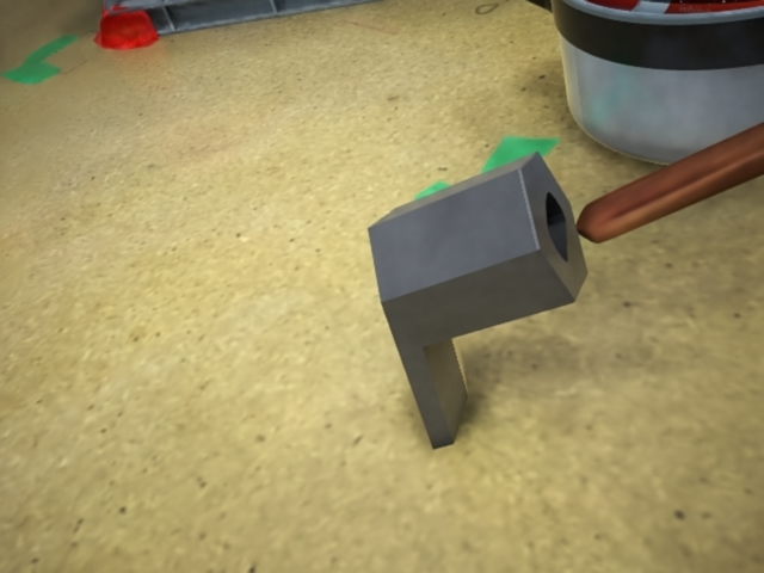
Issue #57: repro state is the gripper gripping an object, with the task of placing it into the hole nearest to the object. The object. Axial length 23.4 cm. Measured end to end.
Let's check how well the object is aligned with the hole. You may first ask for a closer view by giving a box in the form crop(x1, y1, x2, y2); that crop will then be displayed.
crop(470, 120, 730, 380)
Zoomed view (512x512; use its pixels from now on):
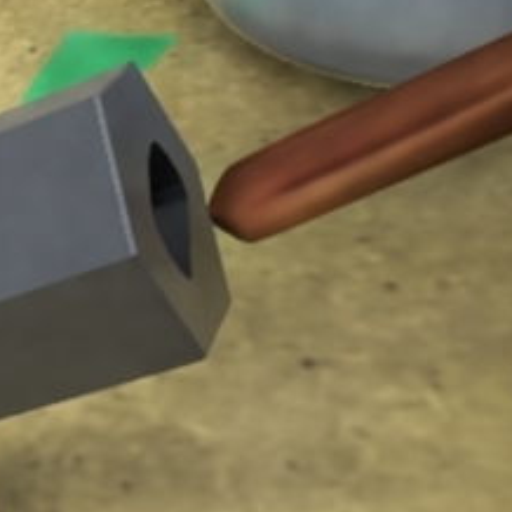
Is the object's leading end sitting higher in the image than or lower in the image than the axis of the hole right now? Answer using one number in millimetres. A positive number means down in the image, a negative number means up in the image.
+2.9
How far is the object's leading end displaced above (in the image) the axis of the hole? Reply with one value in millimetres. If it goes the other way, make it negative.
-2.9
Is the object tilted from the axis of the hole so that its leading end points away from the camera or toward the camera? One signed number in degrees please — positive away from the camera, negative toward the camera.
+1
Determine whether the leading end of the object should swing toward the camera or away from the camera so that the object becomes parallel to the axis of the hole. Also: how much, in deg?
Toward, 1 deg
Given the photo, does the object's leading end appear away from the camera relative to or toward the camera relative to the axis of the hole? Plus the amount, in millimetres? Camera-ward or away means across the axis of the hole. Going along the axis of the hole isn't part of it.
Away, 6.4 mm
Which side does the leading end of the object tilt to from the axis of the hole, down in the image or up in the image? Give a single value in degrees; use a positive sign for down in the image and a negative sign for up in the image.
+5
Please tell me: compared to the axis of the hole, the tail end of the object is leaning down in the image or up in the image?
Up
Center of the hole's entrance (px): x=169, y=205
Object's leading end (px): x=211, y=216
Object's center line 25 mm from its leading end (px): x=414, y=124
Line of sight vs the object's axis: 75 deg
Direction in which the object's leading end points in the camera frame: [-0.78, 0.37, 0.50]
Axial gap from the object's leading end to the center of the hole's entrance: 2.6 mm
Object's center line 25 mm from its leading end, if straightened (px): x=422, y=144
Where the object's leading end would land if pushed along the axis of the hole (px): x=191, y=223
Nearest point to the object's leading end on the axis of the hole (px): x=190, y=197
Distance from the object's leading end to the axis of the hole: 7.0 mm
